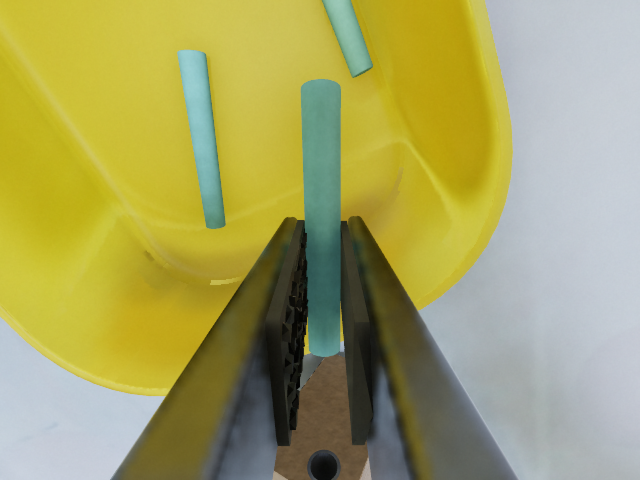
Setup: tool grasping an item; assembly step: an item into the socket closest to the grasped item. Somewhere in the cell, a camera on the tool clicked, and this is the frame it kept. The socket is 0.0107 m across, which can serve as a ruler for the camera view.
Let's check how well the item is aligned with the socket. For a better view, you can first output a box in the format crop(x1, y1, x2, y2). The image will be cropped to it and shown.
crop(190, 160, 510, 480)
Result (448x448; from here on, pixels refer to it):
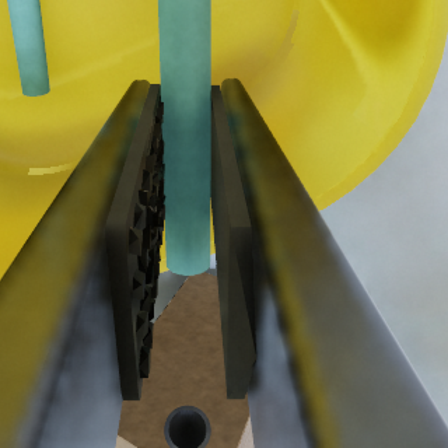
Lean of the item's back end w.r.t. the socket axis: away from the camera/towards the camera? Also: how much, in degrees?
Away, 15°
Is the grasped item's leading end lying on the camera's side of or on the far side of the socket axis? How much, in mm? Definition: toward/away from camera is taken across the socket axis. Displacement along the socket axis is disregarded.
Camera's side, 8.7 mm
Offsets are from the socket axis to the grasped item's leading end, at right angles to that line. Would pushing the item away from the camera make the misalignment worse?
No
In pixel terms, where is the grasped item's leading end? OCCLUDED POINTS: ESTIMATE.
(188,265)
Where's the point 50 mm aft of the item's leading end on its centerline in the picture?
(184,20)
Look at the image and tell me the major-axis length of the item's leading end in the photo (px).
44 px
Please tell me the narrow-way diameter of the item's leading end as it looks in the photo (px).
21 px
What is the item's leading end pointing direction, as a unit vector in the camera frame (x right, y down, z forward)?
[0.02, 1.00, 0.09]
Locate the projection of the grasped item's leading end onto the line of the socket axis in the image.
(185,238)
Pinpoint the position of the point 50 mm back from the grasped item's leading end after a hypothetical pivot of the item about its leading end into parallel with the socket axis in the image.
(186,21)
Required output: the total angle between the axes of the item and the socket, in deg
15°
